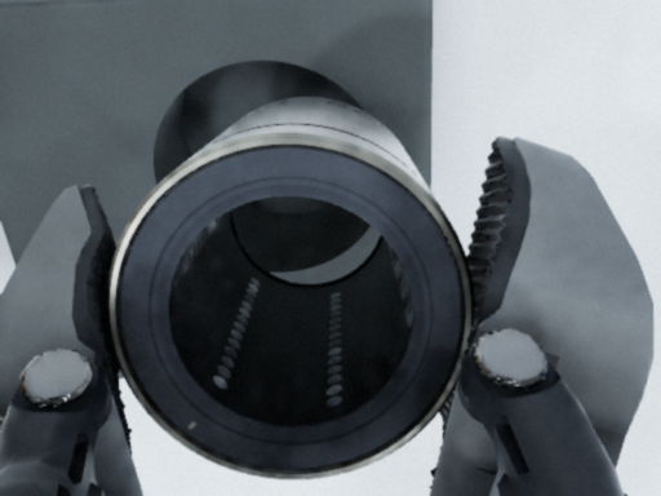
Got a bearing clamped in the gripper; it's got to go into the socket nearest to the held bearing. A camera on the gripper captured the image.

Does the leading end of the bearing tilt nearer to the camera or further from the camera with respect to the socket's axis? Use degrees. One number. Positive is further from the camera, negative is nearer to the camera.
17

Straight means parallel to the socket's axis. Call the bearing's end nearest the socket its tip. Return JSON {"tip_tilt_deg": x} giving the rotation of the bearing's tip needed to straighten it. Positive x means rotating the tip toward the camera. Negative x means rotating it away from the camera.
{"tip_tilt_deg": 17}
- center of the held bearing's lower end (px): (309, 211)
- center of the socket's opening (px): (269, 175)
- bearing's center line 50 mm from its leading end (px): (297, 276)
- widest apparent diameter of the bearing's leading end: 225 px
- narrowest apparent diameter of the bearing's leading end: 219 px
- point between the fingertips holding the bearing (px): (292, 206)
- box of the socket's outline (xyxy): [154, 60, 386, 272]
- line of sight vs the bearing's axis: 13°

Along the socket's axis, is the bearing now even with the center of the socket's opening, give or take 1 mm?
no
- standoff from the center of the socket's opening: 13.5 mm
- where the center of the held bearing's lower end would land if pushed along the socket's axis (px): (313, 184)
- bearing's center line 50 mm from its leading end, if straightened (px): (286, 350)
